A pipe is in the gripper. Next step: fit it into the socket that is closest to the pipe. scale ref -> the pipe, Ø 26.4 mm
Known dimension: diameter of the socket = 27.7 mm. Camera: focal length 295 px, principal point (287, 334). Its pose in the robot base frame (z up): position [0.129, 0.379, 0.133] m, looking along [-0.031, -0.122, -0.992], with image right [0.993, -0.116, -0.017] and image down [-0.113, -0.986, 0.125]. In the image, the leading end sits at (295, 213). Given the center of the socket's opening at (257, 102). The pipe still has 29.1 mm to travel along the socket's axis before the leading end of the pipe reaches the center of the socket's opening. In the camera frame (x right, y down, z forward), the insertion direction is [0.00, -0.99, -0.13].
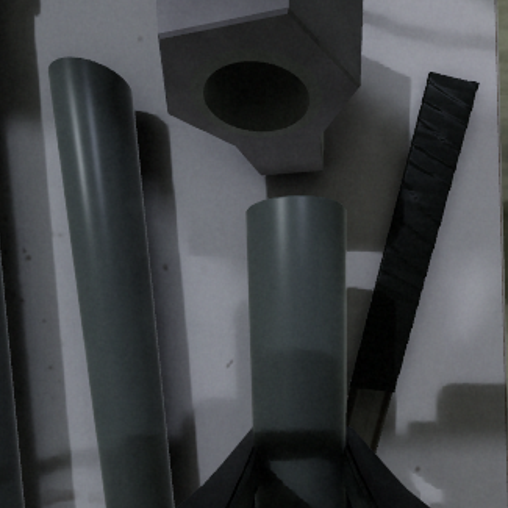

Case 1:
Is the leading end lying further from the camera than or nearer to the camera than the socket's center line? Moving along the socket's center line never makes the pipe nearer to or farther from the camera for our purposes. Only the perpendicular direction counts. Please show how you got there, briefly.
Leading end at (295, 213), socket at (257, 102)
Gap along the axis ≈ 29.1 mm
Pushed straight in, it lands at (296, 93)
Its miss has a component of 10.1 px nearer to the camera
Scale that way ≈ 2.58 px/mm
Offset = 10.1 / 2.58 = 3.9 mm
Answer: nearer
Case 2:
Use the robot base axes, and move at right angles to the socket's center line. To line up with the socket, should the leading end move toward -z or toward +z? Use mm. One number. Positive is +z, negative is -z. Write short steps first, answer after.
Move to the right ≈ -10.1 mm, along [0.99, -0.12, -0.05]
Move further from the camera ≈ 3.9 mm, along [-0.05, 0.01, -1.00]
z: -10.1 × -0.05 + 3.9 × -1.0 = -3.4 mm
Answer: -3.4
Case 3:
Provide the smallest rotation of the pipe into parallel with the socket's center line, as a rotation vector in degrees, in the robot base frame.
[1, 0, -1]
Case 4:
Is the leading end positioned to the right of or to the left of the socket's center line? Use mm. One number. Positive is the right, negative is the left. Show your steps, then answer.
Leading end at (295, 213), socket at (257, 102)
Gap along the axis ≈ 29.1 mm
Pushed straight in, it lands at (296, 93)
Its miss has a component of 39.1 px to the right
Scale that way ≈ 3.86 px/mm
Offset = 39.1 / 3.86 = 10.1 mm
Answer: 10.1
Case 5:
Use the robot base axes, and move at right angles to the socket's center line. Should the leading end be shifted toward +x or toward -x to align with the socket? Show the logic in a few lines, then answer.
Move to the right ≈ -10.1 mm, along [0.99, -0.12, -0.05]
Move further from the camera ≈ 3.9 mm, along [-0.05, 0.01, -1.00]
x: -10.1 × 0.99 + 3.9 × -0.05 = -10.2 mm
Answer: -x
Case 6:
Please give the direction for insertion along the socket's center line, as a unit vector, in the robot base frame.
[0.12, 0.99, 0.00]
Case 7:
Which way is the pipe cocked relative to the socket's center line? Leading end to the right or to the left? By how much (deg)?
left, 1°
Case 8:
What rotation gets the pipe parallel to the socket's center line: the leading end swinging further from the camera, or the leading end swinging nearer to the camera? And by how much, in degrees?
nearer, 1°
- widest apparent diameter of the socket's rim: 107 px
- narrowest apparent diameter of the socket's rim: 69 px
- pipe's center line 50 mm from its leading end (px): (298, 396)
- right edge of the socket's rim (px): (309, 104)
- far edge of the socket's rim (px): (260, 131)
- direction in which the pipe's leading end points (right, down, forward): [-0.02, -0.99, -0.10]
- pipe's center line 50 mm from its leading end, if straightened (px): (294, 394)
